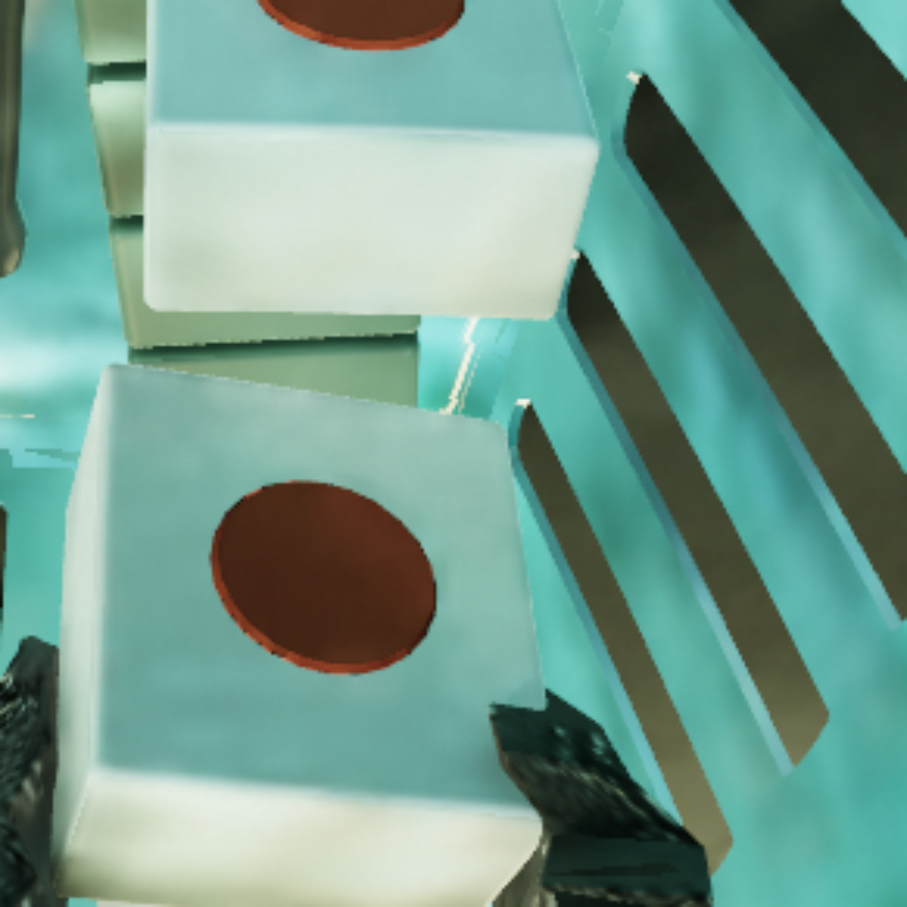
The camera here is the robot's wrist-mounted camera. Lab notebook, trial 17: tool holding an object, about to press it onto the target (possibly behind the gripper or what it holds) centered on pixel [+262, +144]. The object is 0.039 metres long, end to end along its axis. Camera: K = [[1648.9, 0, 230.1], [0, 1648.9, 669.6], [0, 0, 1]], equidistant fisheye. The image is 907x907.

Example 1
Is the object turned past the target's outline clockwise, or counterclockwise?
clockwise

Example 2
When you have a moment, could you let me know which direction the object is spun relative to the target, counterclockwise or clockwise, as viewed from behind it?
Clockwise

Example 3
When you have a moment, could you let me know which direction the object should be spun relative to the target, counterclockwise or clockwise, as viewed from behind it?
Counterclockwise

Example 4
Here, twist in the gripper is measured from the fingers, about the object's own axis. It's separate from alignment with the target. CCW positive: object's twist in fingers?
-18°

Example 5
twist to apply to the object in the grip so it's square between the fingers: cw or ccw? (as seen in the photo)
ccw
